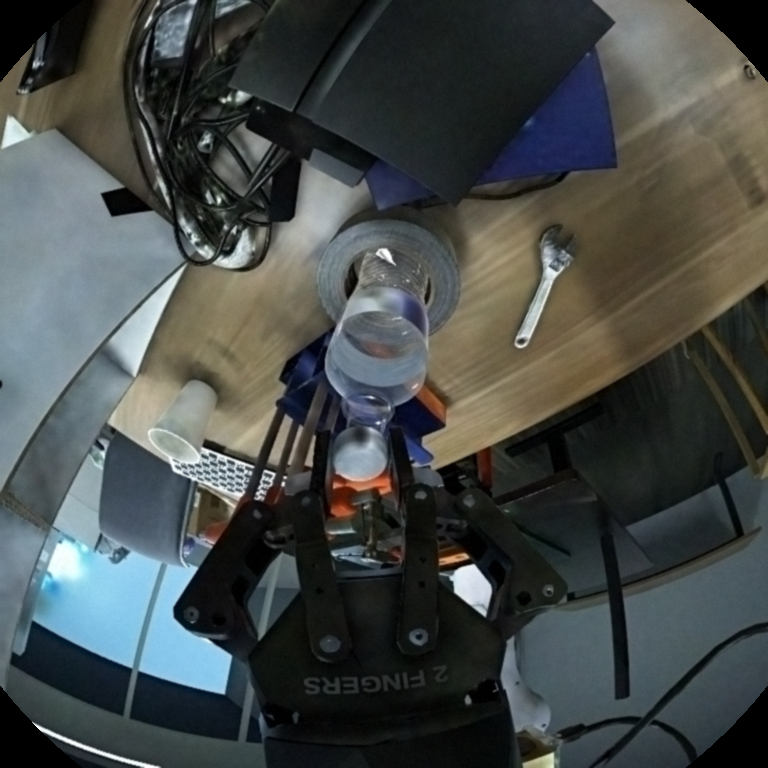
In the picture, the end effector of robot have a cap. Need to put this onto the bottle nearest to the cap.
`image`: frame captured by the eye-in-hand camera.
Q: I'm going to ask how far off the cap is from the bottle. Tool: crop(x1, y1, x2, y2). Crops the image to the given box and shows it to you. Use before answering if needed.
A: crop(300, 390, 400, 490)
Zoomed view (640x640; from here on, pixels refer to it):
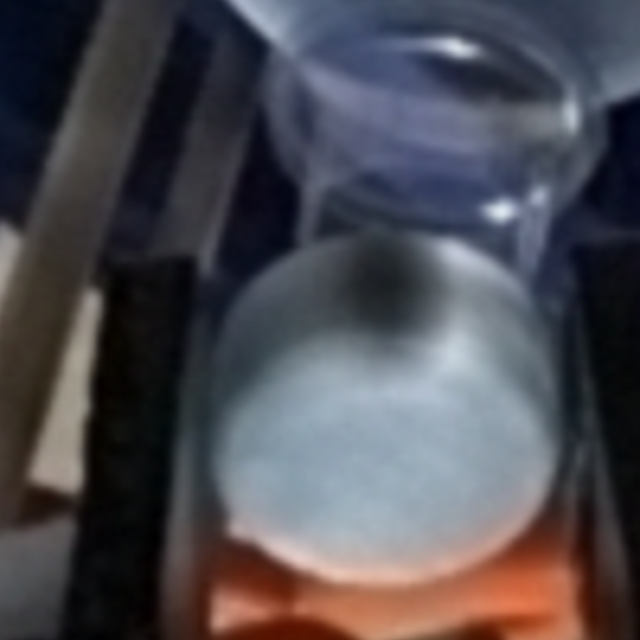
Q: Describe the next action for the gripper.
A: Swing the cap's back end 8° left and 16° farther from the camera, pivoting on its leading end. Shift the cap 3.3 mm farther from the camera. Then push it straight on.
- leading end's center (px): (383, 366)
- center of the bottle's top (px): (420, 237)
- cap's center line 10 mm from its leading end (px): (387, 454)
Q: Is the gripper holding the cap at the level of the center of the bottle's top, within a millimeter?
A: no
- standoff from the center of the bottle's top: 15.5 mm
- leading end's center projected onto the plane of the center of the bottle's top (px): (409, 211)
